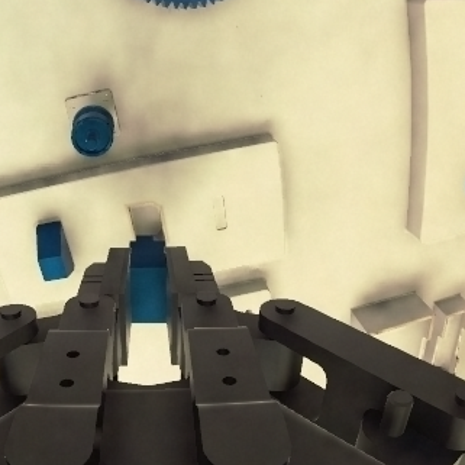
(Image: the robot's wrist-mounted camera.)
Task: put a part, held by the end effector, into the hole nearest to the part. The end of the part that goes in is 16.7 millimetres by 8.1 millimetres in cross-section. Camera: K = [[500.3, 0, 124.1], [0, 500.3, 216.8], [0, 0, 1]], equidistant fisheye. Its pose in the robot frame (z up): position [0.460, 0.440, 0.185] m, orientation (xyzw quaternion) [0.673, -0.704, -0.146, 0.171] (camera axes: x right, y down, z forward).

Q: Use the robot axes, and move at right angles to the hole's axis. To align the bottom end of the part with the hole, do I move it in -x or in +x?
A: +x

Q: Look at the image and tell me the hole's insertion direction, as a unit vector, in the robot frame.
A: [0.00, 0.00, -1.00]

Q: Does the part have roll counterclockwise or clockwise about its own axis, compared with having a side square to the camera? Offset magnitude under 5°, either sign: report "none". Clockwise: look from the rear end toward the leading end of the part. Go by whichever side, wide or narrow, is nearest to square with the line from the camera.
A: none

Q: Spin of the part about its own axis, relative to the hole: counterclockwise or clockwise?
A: Clockwise

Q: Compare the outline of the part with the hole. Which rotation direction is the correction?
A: Counterclockwise

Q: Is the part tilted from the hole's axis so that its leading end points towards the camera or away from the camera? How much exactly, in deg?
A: Away, 2°

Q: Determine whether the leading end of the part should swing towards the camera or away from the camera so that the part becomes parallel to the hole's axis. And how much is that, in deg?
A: Towards, 2°

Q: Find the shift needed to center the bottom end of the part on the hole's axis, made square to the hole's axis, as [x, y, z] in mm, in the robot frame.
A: [2.6, -1.5, 0.0]
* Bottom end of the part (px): (147, 256)
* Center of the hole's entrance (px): (148, 227)
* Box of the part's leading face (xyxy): [136, 235, 159, 276]
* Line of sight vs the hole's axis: 28°
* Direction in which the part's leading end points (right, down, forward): [0.03, -0.42, 0.91]
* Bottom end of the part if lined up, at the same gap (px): (152, 249)
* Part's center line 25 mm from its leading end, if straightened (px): (154, 296)
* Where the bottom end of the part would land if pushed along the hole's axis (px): (144, 233)
